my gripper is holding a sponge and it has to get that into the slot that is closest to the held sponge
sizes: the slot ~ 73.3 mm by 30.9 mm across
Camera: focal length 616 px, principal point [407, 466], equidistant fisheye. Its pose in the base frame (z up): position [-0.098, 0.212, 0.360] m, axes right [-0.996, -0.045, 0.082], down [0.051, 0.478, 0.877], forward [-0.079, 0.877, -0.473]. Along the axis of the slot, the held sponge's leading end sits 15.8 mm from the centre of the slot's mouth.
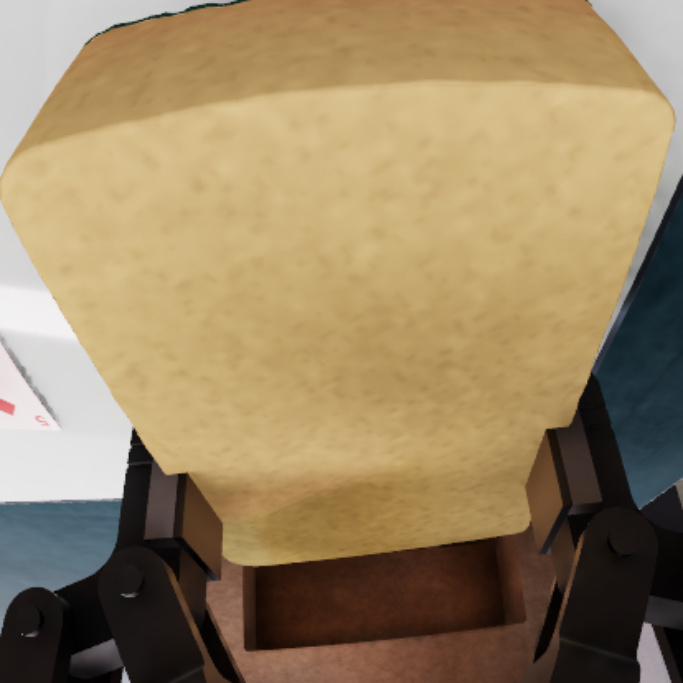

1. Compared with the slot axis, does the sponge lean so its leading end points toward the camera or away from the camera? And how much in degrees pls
Away, 1°
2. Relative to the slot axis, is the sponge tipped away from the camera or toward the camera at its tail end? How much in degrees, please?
Toward, 1°
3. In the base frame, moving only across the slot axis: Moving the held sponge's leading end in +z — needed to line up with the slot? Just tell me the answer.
Yes
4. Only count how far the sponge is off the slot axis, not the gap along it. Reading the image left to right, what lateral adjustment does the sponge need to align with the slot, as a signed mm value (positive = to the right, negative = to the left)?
+4 mm
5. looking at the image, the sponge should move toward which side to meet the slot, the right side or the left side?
the right side
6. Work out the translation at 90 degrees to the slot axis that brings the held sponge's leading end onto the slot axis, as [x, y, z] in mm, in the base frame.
[-1.3, 0.0, 16.2]
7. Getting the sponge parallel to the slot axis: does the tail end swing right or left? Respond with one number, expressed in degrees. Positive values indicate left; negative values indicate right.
-5
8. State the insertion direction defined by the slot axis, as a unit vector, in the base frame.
[0.03, 1.00, 0.00]
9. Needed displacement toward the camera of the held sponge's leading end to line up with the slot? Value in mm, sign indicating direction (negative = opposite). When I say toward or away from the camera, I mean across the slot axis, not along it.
16
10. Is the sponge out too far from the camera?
Yes
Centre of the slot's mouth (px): [384, 580]
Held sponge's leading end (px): [376, 497]
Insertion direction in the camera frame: [-0.08, 0.48, 0.87]
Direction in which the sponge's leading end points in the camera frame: [0.00, 0.46, 0.89]
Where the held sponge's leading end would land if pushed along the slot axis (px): [374, 523]
